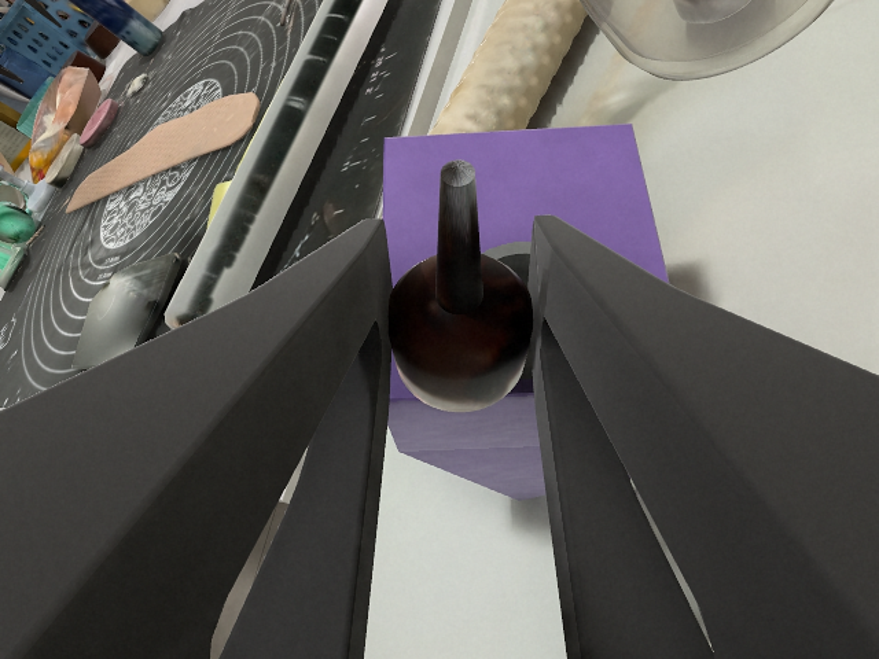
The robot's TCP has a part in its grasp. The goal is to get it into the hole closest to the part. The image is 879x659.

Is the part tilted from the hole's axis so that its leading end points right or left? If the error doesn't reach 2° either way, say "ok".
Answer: ok

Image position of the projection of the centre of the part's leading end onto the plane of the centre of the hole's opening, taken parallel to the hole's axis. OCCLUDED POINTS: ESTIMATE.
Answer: (460, 369)

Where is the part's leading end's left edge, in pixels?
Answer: (396, 348)

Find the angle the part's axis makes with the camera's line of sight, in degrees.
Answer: 24°

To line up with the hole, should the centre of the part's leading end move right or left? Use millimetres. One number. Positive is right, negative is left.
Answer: 11

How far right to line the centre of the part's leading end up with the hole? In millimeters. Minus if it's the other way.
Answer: 11

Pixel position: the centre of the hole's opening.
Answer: (527, 306)

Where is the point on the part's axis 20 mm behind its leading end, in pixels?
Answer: (459, 290)

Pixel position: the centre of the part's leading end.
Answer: (460, 353)

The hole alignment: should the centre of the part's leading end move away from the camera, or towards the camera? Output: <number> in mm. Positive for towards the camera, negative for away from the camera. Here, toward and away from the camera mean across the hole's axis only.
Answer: -13

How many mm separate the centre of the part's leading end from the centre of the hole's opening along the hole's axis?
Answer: 6 mm

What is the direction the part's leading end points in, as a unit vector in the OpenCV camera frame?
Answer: [0.04, 0.45, 0.89]
